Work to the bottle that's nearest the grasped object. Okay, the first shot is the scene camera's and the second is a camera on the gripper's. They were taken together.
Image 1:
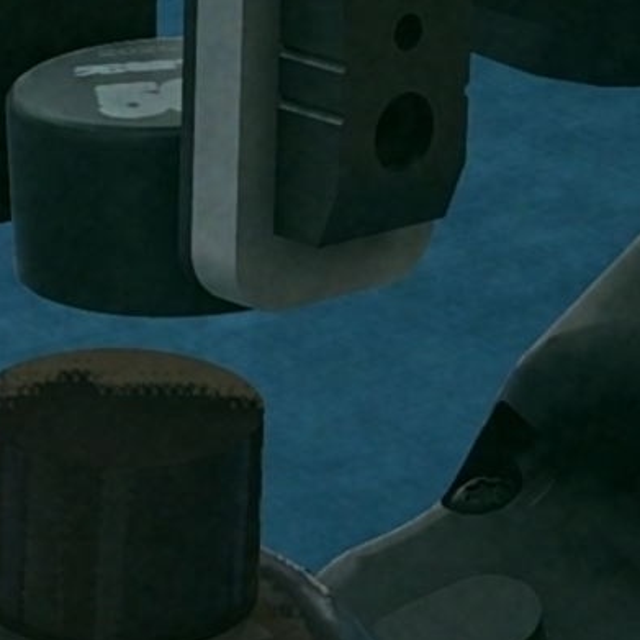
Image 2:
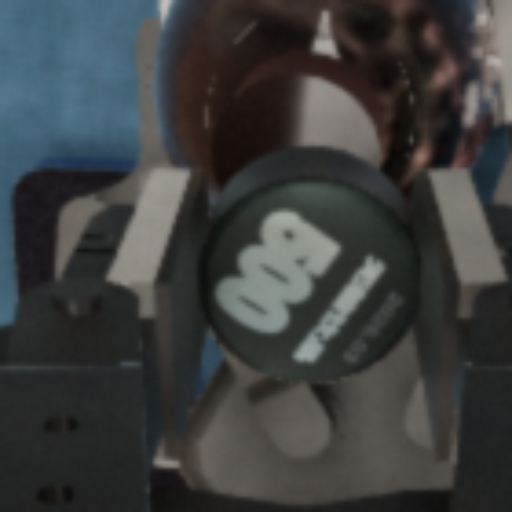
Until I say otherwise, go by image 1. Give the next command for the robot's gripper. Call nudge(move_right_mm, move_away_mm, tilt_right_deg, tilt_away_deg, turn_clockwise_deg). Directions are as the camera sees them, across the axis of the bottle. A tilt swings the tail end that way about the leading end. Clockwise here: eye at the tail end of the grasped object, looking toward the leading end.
nudge(-5.1, -8.8, 3, -4, 0)
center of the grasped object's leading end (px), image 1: (182, 262)
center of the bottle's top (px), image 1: (118, 404)
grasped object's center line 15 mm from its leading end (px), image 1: (175, 88)
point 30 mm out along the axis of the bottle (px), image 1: (122, 61)
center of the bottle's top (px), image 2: (295, 157)
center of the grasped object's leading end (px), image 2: (310, 243)
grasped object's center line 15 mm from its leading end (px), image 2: (309, 285)
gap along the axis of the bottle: 9.1 mm
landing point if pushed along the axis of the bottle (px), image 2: (316, 222)
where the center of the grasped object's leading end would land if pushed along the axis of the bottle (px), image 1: (180, 362)
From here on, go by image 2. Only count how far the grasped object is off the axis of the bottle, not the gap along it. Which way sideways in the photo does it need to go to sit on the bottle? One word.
left
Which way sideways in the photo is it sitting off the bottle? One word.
right
